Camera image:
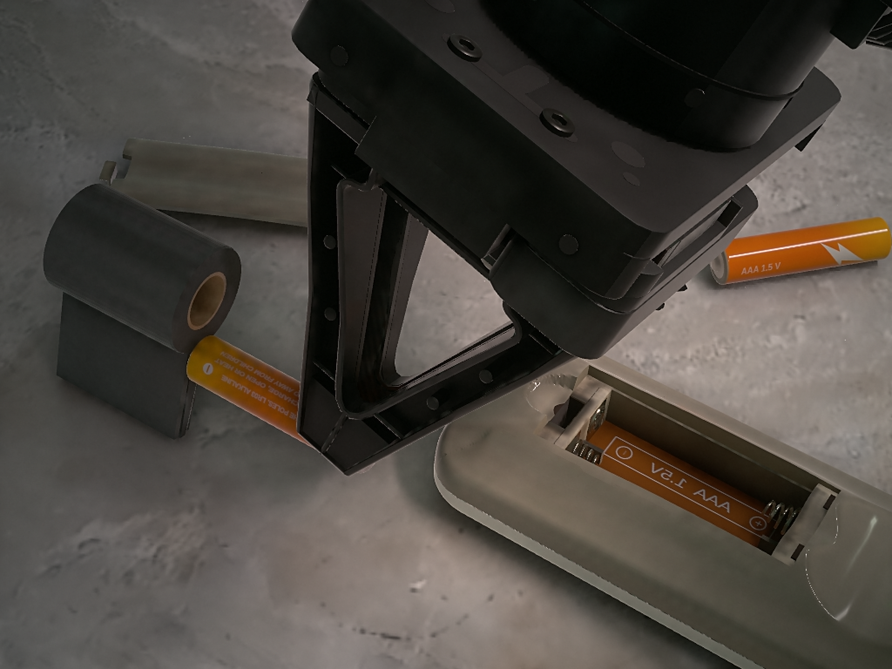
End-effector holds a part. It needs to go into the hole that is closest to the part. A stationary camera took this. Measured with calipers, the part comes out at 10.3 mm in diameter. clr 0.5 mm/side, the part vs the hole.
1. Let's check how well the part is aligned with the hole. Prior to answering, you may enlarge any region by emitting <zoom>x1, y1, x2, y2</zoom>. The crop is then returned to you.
<zoom>90, 270, 310, 490</zoom>
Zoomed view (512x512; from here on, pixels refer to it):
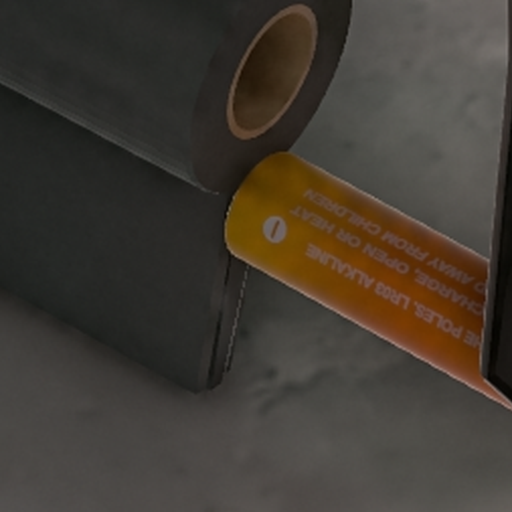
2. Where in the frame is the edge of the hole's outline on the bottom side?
(241, 129)
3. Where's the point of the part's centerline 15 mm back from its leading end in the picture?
(391, 274)
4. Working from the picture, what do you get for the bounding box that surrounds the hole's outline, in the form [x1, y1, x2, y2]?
[232, 12, 311, 130]
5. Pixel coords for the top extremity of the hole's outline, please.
(303, 14)
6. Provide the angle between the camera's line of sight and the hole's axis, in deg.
64.1
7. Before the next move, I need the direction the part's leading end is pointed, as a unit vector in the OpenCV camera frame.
[-0.83, -0.42, 0.36]
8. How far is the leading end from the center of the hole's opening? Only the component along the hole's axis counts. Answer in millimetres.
1.0 mm
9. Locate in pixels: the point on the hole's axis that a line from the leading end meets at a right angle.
(282, 77)
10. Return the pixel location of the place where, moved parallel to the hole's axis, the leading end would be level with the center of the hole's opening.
(246, 195)
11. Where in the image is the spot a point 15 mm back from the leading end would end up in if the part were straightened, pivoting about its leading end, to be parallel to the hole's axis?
(395, 273)
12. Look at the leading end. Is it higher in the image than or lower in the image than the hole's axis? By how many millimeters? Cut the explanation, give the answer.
10.6 mm lower
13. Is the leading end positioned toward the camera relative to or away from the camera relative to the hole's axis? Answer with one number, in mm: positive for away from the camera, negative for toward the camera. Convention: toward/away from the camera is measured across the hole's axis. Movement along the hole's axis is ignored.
7.0
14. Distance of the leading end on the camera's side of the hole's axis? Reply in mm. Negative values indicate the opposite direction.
-7.0
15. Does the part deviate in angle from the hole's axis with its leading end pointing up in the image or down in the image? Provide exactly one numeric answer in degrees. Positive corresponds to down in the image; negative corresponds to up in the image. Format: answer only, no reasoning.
-0.7
